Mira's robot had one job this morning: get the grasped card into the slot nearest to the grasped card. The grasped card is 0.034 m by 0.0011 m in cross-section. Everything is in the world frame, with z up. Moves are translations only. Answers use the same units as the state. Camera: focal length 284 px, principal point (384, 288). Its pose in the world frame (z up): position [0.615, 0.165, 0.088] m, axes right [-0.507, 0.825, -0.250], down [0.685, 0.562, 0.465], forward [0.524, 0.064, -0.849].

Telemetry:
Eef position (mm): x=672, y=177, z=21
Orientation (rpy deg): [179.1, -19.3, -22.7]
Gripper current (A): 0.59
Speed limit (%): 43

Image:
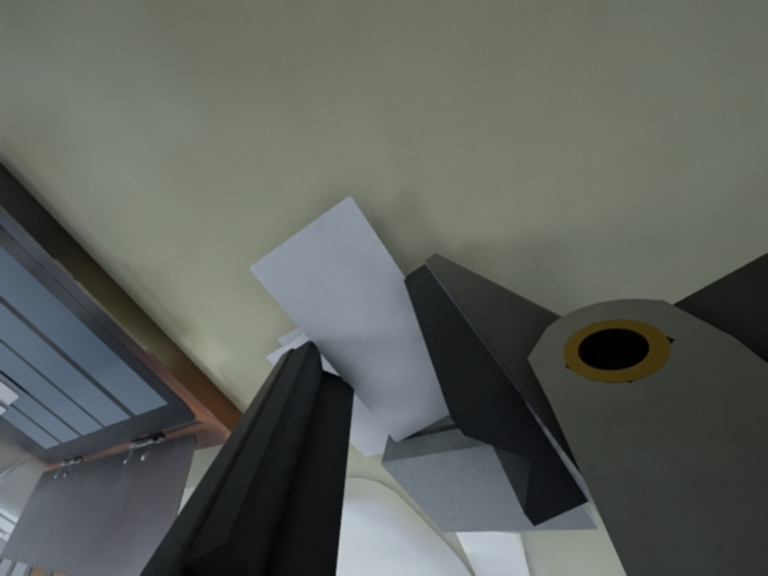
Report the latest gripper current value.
0.59 A
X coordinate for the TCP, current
672 mm
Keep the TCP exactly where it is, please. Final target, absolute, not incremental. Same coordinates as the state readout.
x=672, y=177, z=21
